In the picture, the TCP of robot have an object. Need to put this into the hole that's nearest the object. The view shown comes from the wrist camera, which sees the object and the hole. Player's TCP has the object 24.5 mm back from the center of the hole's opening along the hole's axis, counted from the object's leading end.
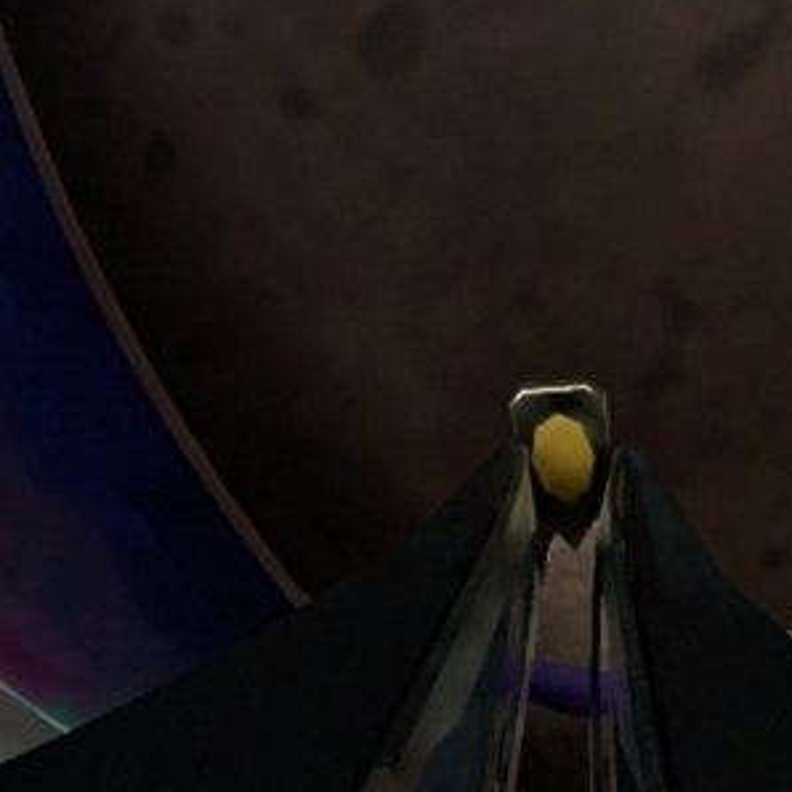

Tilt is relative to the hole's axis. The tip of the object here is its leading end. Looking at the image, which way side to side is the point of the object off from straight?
Right
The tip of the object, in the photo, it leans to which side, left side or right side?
right
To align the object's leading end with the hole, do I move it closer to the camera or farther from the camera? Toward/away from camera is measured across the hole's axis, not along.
Closer
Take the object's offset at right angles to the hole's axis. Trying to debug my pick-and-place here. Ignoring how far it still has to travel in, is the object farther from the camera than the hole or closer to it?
Farther
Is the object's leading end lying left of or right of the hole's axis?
Left
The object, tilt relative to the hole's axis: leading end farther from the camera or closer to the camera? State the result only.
Closer
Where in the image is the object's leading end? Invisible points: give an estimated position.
[575, 548]
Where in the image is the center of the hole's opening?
[574, 690]
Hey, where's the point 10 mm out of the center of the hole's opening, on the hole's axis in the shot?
[587, 651]
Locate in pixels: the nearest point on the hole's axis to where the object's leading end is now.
[607, 584]
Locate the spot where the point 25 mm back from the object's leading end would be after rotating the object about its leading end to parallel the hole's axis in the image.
[613, 397]
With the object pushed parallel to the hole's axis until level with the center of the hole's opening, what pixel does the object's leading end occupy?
[547, 656]
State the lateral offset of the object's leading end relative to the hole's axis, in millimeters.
7.8 mm
